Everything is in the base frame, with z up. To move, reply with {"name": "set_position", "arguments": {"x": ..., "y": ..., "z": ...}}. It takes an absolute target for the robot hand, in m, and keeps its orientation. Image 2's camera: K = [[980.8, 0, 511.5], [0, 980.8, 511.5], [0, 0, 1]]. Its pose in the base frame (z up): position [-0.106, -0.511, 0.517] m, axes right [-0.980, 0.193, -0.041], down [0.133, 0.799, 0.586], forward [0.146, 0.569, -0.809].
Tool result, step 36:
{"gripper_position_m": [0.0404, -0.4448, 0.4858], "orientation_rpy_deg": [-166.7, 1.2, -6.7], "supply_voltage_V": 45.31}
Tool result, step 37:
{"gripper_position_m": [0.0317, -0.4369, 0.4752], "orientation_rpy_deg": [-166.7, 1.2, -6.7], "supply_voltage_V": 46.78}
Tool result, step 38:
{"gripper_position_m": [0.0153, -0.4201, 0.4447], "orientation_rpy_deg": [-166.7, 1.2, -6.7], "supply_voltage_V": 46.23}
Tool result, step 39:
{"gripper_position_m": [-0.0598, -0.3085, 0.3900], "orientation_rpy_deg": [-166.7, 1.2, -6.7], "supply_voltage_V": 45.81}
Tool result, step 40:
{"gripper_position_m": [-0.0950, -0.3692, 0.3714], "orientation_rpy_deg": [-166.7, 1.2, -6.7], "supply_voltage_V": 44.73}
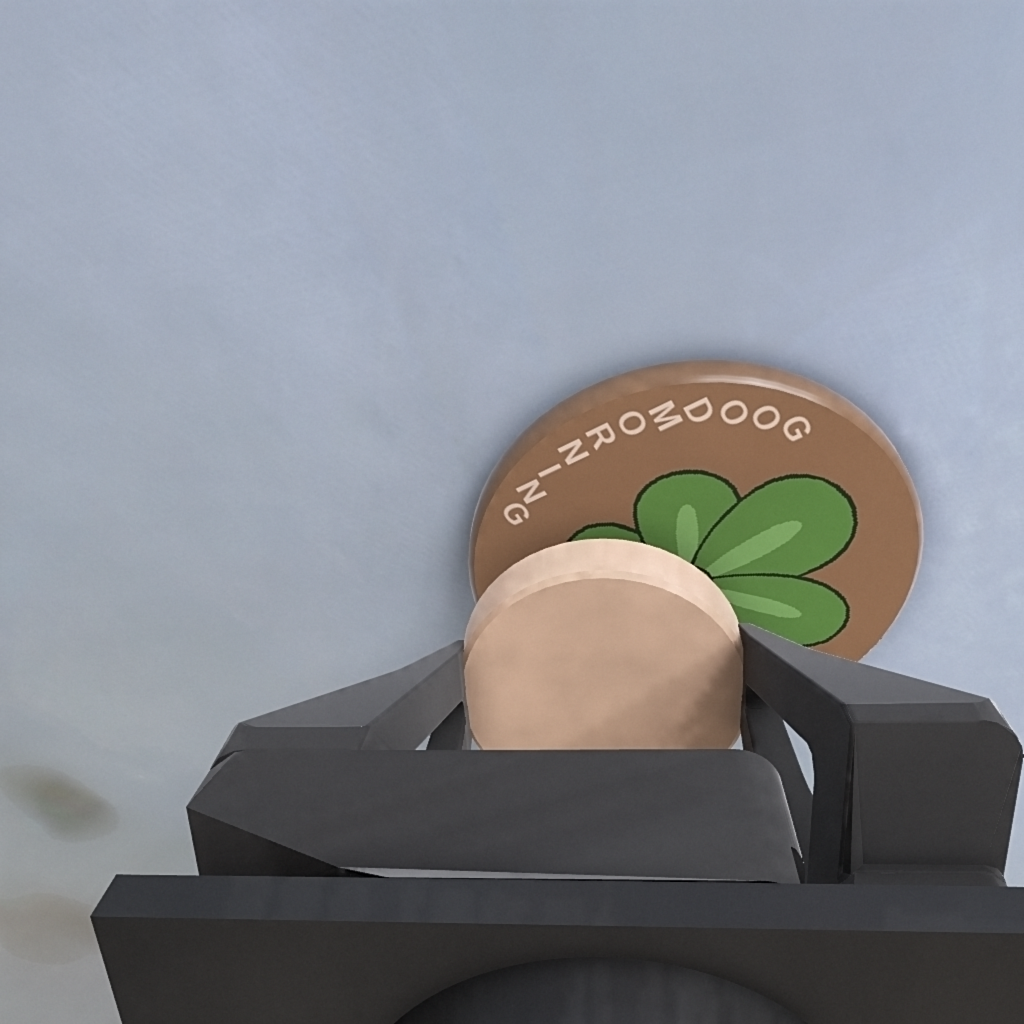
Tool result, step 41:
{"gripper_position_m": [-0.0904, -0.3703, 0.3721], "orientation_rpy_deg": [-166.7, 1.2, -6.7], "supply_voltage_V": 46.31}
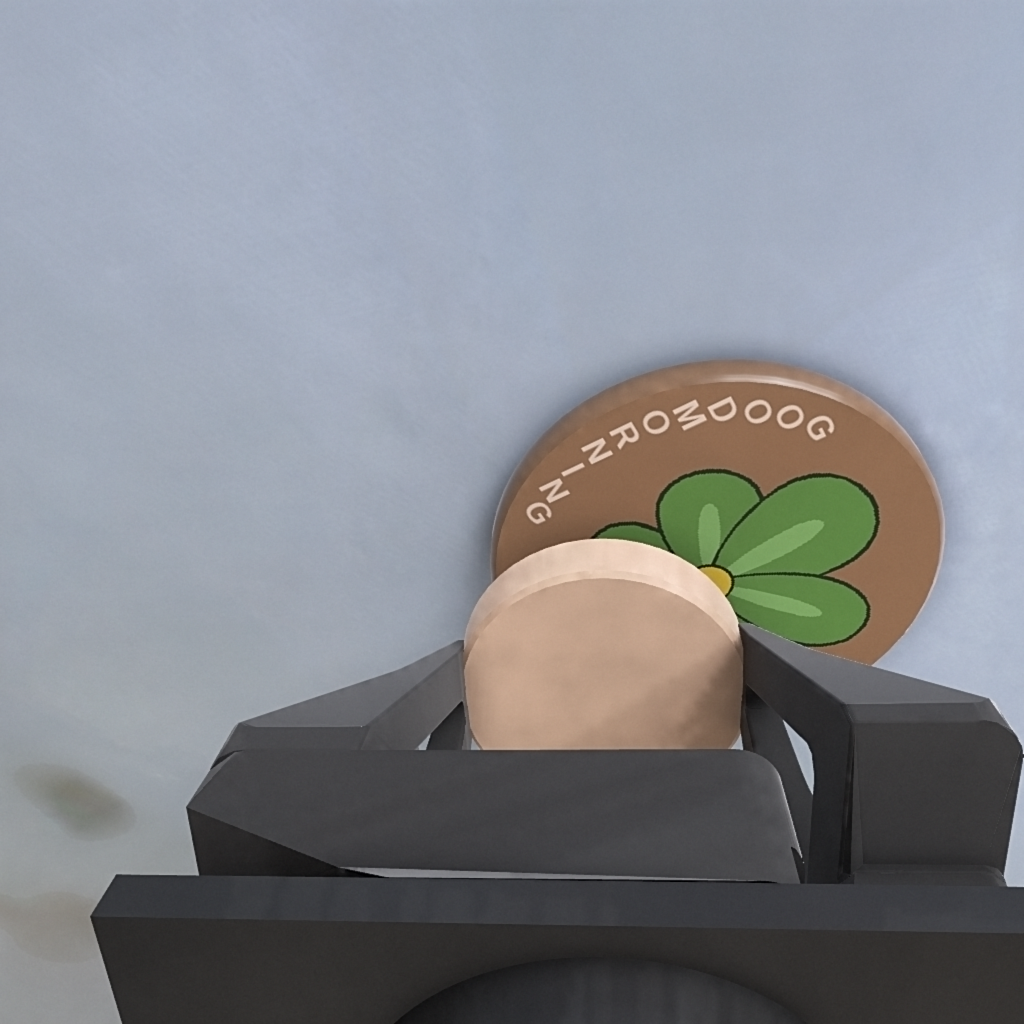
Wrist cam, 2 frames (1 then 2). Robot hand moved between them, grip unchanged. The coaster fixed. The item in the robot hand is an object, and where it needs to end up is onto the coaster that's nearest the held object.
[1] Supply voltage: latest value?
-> 46.31 V
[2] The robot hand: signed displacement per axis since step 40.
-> [0.0046, -0.0011, 0.0007]
